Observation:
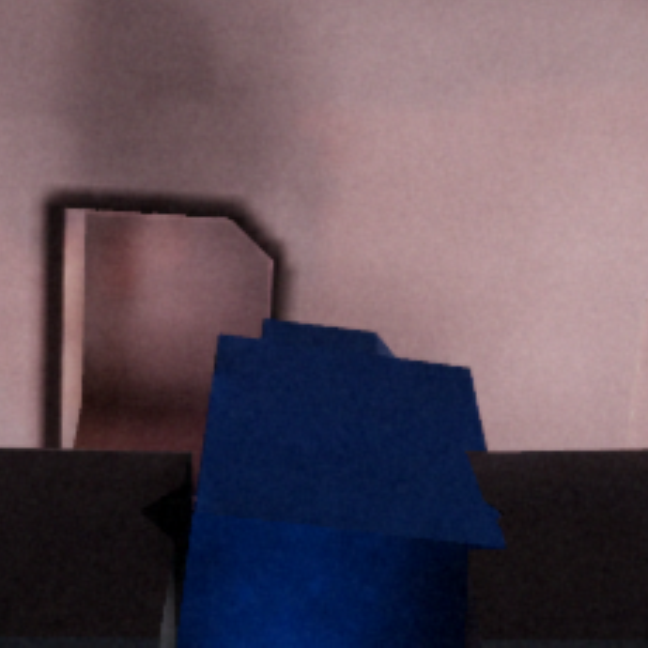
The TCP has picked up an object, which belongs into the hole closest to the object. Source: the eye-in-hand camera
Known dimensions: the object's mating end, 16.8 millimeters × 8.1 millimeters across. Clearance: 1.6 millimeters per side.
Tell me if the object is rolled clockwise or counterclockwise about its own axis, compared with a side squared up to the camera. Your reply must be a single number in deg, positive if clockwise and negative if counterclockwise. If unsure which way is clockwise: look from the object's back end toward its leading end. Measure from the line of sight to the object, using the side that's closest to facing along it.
+6

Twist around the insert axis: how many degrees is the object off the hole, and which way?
4°, clockwise

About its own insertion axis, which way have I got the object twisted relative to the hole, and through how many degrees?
Clockwise, through 4 degrees.

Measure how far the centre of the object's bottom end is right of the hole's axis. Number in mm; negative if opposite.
+9

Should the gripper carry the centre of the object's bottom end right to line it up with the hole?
No

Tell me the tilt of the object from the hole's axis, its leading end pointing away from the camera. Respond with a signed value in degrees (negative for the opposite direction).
+10

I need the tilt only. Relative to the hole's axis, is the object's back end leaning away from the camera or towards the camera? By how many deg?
Towards, 10 deg

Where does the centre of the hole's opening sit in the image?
(163, 377)

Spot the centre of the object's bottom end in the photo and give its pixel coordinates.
(318, 483)

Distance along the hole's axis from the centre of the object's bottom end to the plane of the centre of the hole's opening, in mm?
9 mm

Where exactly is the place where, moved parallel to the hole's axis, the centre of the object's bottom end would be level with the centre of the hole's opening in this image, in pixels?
(320, 378)
